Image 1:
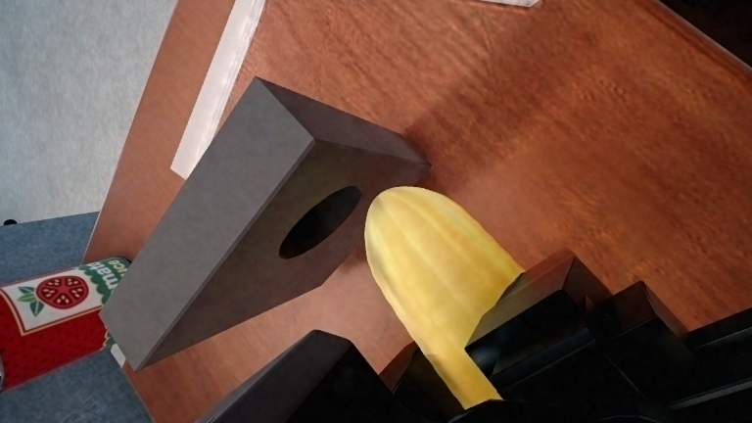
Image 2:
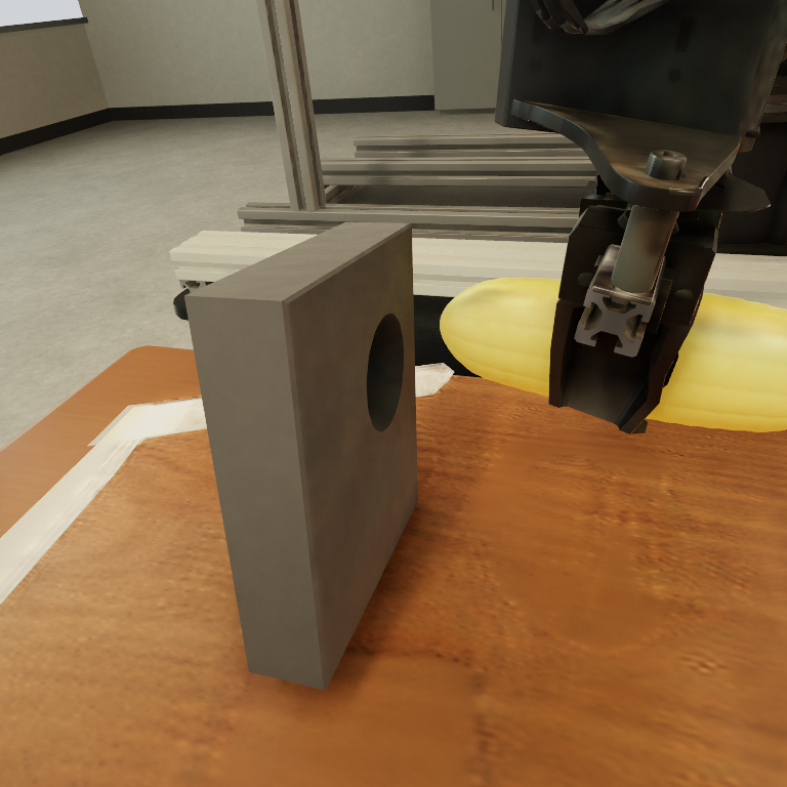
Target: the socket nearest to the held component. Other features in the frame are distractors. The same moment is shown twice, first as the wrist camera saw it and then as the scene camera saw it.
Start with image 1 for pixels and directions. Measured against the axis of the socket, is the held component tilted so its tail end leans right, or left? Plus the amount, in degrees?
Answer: 3 degrees left
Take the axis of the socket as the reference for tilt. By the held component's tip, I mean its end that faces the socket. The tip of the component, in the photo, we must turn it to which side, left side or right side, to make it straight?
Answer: left
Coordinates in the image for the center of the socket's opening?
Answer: x=322, y=223
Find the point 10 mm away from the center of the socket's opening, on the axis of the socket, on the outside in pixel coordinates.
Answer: x=345, y=248
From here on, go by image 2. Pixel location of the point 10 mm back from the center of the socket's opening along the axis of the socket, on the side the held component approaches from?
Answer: x=425, y=375
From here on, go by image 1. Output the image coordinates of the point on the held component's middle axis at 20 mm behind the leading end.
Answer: x=433, y=259
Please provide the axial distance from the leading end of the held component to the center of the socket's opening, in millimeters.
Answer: 9.1
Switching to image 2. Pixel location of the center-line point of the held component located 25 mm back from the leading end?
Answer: x=534, y=334
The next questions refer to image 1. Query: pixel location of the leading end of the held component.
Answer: x=378, y=195
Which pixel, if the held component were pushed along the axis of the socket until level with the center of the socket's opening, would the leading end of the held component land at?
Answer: x=354, y=169
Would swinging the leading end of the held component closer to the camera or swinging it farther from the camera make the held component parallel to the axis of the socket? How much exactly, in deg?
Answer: 5 degrees farther
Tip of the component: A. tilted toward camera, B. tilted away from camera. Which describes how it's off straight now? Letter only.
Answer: A
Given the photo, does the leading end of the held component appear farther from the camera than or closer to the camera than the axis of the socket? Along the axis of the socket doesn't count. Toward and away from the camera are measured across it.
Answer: closer
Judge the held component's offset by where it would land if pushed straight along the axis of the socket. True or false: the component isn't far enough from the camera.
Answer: True
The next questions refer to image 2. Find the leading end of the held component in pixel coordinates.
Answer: x=441, y=320
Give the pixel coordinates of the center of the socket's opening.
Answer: x=386, y=372
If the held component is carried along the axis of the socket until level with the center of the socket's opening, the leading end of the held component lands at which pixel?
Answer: x=408, y=318
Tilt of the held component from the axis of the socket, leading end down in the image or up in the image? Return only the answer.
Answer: up
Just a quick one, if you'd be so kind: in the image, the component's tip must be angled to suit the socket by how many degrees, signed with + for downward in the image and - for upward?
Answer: +5°
